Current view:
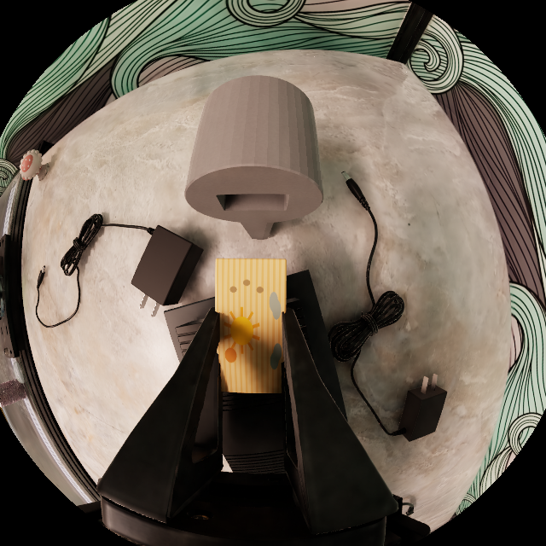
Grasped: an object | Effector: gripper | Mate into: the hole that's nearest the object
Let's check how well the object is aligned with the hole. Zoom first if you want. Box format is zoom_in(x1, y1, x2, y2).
zoom_in(80, 130, 420, 470)
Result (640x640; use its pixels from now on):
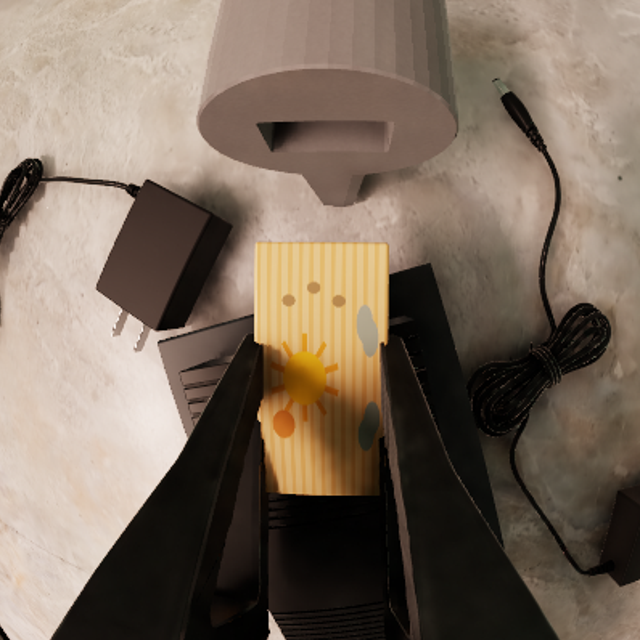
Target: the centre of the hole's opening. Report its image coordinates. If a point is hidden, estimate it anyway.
x=327, y=137
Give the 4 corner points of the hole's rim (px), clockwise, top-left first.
x=255, y=122, x=395, y=121, x=388, y=152, x=271, y=152
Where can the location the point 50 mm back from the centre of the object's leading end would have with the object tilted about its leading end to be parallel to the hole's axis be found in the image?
x=324, y=455
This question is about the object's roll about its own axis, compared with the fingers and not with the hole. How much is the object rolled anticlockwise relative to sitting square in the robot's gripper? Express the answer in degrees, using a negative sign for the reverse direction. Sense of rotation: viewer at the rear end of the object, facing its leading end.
0
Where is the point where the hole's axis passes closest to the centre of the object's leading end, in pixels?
x=324, y=241
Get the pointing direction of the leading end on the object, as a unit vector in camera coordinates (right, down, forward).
[0.01, -1.00, 0.02]
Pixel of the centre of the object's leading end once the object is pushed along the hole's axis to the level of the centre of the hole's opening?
x=326, y=144
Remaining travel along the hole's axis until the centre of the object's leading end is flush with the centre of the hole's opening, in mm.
24 mm
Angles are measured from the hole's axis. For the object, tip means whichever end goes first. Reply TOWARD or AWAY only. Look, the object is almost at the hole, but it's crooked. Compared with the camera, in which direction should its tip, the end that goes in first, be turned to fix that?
AWAY
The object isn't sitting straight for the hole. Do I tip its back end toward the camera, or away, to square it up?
Toward
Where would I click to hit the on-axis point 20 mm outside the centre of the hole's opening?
x=324, y=221
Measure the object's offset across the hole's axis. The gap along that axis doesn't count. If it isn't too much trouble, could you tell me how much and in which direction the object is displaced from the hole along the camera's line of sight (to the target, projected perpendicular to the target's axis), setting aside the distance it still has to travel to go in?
5 mm away from the camera
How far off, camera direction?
5 mm too far from the camera.
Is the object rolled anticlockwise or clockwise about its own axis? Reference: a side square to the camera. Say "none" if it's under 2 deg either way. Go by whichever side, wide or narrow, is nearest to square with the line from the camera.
anticlockwise
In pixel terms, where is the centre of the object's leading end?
x=323, y=244
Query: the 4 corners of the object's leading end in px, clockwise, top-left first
x=254, y=241, x=389, y=242, x=383, y=248, x=270, y=247
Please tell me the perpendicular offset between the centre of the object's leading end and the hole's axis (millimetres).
5 mm
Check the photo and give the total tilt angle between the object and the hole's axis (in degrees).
3 deg
